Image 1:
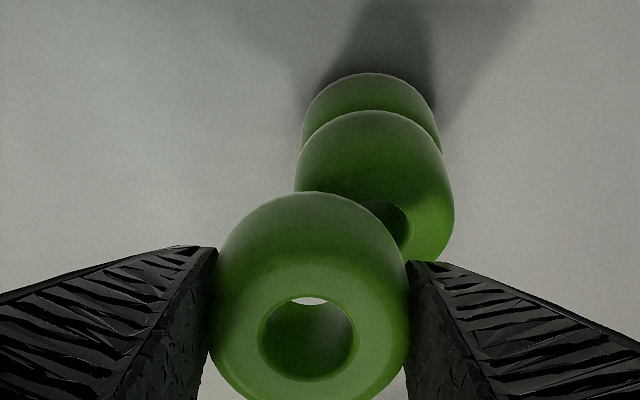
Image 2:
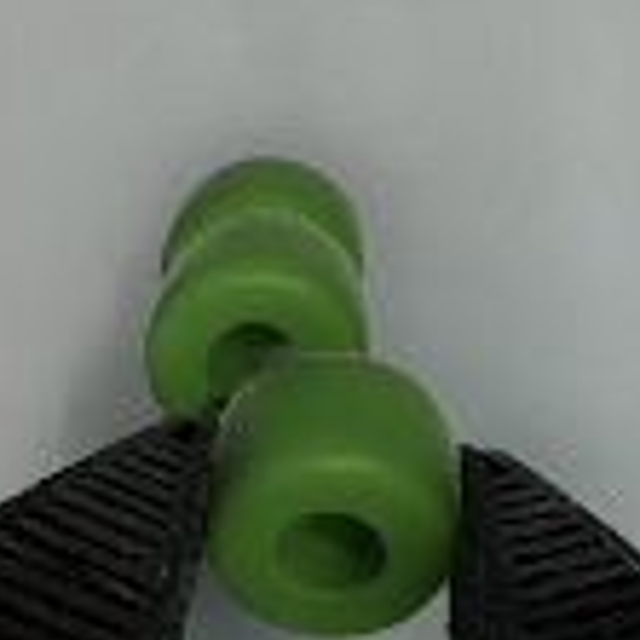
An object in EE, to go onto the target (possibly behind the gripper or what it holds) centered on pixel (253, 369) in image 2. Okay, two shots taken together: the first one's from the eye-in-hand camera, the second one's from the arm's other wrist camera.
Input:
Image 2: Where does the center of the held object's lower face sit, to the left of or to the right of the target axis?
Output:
Right

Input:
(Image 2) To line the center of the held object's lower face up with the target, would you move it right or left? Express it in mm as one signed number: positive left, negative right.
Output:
11

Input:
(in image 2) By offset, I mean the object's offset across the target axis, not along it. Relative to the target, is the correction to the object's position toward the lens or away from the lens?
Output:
Toward the lens

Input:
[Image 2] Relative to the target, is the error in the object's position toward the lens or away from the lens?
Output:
Away from the lens

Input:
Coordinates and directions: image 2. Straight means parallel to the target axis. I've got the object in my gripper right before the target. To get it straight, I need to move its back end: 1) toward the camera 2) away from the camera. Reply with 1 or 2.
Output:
1

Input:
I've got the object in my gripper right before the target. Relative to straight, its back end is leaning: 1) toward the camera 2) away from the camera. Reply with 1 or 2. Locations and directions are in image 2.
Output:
2

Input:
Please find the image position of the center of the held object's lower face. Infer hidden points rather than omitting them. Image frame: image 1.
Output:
(310,269)

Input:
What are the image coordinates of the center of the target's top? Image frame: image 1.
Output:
(374,231)

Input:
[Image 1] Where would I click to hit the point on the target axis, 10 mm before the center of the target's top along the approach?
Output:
(378,269)

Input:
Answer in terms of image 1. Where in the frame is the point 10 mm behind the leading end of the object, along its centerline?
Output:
(309,303)

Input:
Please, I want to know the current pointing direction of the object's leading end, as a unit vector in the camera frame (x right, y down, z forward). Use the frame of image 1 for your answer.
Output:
[0.00, -0.38, 0.93]

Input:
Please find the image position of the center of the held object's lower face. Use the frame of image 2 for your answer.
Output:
(336,437)

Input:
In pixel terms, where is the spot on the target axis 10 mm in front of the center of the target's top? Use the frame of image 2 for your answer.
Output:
(247,406)

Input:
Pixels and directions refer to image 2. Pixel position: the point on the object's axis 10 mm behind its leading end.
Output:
(333,497)

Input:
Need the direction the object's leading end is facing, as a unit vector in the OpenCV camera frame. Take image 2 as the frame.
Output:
[0.01, -0.52, 0.85]

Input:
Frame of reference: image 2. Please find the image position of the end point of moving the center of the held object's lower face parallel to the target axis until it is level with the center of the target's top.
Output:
(340,390)

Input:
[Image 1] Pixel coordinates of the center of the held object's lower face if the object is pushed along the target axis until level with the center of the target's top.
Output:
(310,221)

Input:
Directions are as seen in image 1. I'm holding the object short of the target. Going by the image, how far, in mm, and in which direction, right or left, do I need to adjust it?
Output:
10 mm, right

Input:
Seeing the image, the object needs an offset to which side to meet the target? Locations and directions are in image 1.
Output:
The right

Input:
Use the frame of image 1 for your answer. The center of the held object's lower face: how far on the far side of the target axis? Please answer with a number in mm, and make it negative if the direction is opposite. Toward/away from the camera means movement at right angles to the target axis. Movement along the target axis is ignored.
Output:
-3

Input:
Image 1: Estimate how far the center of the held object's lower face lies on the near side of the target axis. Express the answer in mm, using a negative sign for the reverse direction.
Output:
3
